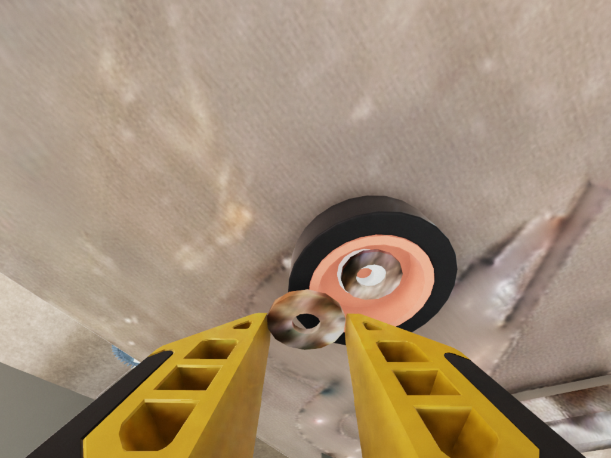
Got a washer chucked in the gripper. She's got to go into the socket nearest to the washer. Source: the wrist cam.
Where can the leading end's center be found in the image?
(306, 319)
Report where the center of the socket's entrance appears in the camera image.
(370, 291)
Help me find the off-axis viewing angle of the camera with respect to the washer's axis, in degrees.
48
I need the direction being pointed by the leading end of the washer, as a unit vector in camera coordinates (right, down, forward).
[0.01, -0.44, 0.90]
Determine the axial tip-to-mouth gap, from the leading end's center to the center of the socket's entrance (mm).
10.6
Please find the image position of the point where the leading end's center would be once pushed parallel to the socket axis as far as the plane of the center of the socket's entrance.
(306, 299)
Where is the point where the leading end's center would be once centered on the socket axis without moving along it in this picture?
(376, 310)
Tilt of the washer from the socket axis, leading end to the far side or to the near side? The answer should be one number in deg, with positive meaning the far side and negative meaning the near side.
0
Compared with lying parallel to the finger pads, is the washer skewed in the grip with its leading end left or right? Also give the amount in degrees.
Can't tell exactly from this view: somewhere between 28° left and 11° right. A closer look or another angle would help.
